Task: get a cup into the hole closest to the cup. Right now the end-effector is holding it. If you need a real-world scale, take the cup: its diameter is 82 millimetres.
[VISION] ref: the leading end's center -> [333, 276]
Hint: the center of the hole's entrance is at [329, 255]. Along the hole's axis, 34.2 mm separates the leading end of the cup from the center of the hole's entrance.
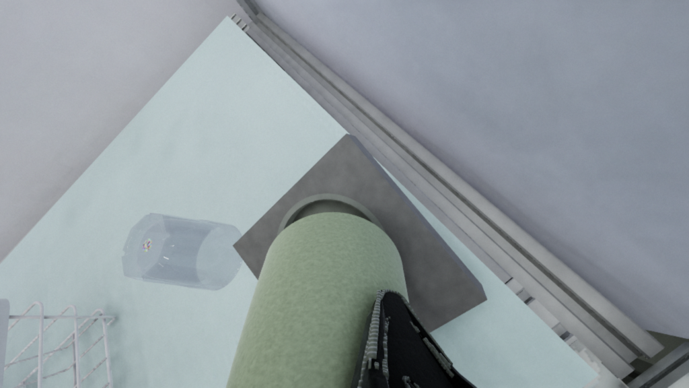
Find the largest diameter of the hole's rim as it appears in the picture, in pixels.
115 px

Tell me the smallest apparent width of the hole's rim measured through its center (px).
100 px

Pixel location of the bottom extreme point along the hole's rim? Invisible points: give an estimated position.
[330, 308]

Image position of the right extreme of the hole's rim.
[386, 262]

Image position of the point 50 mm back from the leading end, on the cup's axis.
[328, 347]

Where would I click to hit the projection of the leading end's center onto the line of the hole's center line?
[309, 274]

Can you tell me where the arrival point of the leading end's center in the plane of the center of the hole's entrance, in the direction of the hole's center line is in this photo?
[350, 257]

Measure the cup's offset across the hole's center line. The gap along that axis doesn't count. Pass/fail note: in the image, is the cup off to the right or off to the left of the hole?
Off to the right

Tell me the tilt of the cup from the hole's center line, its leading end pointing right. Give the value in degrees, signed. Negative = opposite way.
-18.2

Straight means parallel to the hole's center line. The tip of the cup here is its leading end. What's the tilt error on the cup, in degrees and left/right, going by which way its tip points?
18.2° left

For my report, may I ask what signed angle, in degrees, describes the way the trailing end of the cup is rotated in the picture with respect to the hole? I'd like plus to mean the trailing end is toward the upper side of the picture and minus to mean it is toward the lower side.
-9.2°

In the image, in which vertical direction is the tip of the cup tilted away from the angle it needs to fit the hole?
Up
